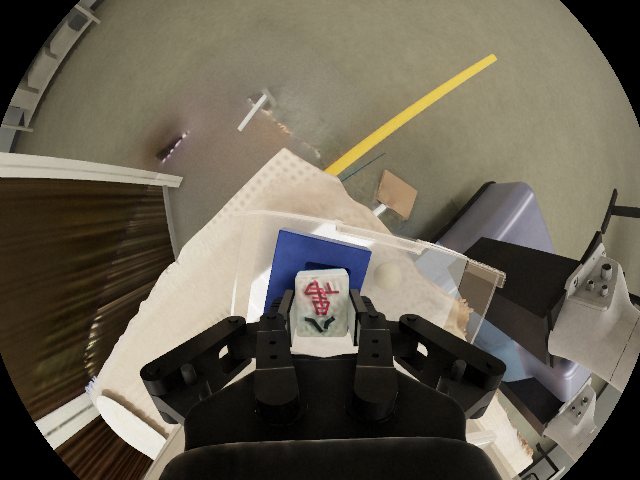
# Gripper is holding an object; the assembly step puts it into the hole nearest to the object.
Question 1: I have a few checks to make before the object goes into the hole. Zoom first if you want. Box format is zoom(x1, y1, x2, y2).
zoom(250, 230, 380, 360)
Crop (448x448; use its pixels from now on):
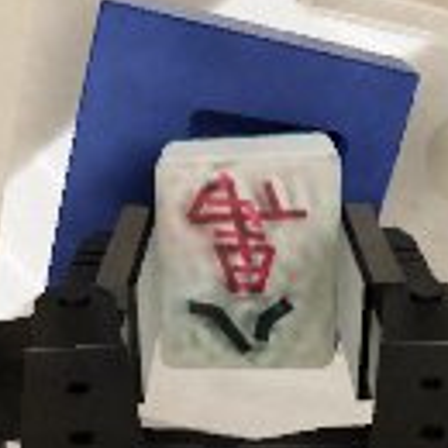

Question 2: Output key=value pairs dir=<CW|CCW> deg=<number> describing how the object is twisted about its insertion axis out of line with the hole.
dir=CCW deg=14

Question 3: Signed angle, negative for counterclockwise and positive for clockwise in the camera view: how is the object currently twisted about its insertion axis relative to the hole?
-14°

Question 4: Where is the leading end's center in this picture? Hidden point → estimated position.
(246, 234)

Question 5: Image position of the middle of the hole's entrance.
(248, 214)

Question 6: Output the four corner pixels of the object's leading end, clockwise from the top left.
(162, 130), (330, 130), (325, 329), (168, 330)

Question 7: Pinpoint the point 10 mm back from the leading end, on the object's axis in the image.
(247, 251)

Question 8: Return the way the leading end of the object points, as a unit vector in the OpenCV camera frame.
[0.00, -0.09, 1.00]

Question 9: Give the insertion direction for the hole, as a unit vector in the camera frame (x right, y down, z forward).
[0.00, -0.14, 0.99]

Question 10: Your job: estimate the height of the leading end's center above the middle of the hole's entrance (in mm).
12.2

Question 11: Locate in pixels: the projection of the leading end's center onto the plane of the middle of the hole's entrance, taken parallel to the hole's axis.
(246, 213)

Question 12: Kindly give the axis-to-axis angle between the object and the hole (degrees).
3
